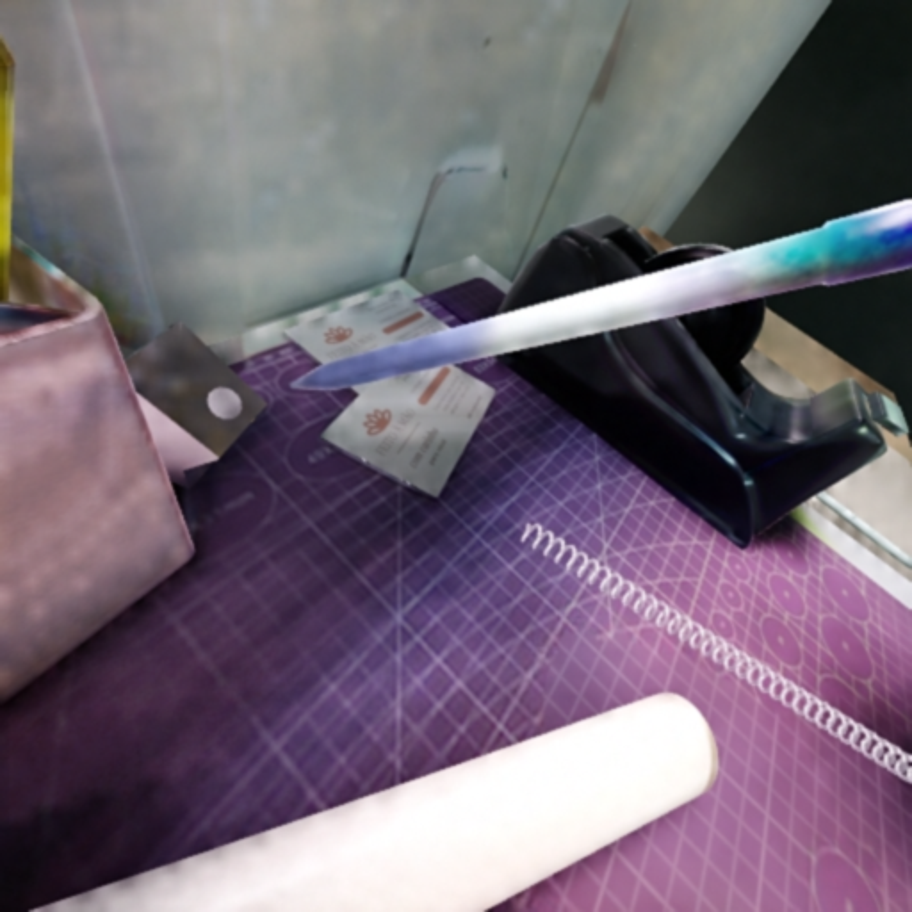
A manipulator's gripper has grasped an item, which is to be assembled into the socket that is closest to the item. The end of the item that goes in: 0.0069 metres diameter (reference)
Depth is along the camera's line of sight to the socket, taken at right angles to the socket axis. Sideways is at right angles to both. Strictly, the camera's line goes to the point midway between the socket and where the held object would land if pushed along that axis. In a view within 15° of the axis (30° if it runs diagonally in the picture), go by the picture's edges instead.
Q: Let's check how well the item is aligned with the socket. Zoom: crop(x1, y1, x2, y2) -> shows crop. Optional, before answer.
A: crop(110, 290, 350, 530)
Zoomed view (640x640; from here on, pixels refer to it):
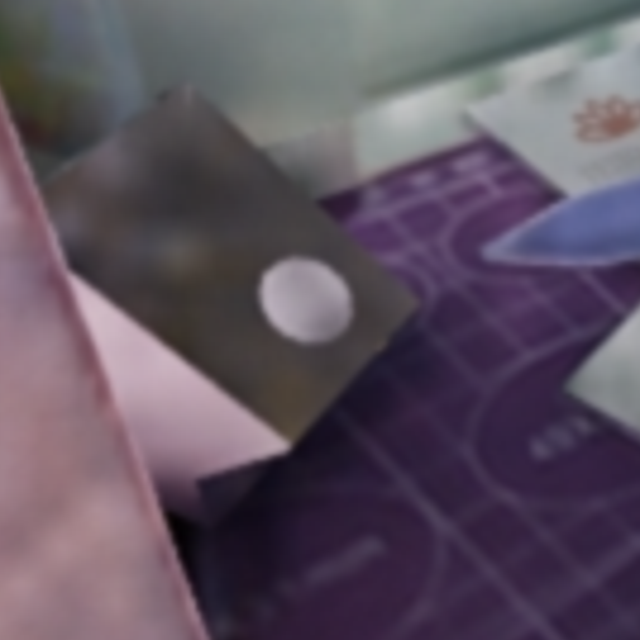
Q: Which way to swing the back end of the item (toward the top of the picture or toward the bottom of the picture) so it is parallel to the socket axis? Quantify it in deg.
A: up, 6°
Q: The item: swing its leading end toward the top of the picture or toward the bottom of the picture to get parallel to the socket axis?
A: down
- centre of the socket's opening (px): (307, 300)
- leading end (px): (488, 254)
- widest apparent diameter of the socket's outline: 97 px
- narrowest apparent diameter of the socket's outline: 79 px
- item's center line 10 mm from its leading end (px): (555, 237)
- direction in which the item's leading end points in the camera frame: [-0.86, 0.07, 0.51]
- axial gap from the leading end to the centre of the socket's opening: 35 mm
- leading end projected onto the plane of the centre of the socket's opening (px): (321, 327)
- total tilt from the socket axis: 6°
